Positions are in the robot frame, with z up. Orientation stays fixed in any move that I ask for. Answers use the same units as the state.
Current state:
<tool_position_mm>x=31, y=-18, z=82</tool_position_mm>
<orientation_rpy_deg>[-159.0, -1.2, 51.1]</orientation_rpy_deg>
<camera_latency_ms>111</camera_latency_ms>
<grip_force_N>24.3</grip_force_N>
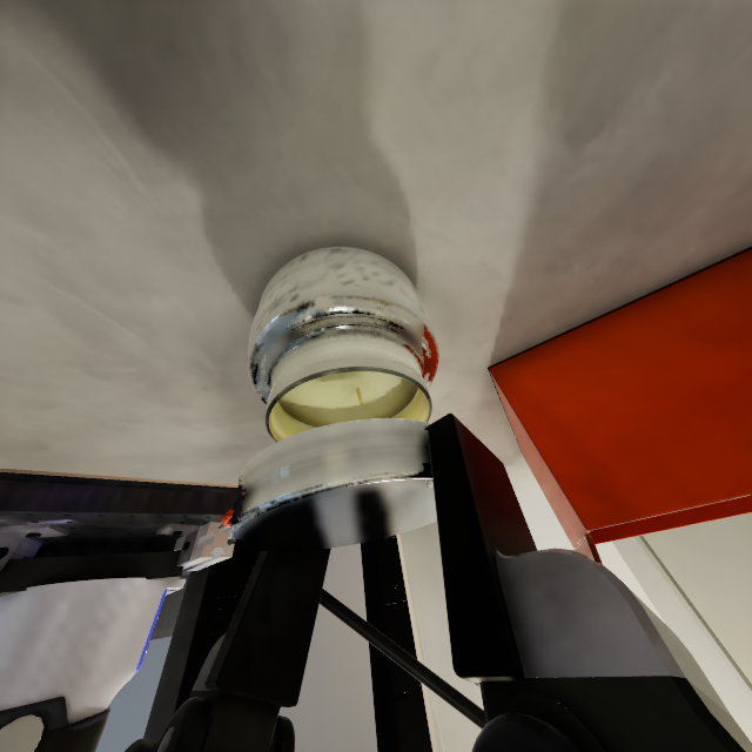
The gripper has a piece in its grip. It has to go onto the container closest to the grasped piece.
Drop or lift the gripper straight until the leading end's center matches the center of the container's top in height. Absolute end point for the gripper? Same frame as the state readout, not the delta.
x=31, y=-18, z=63
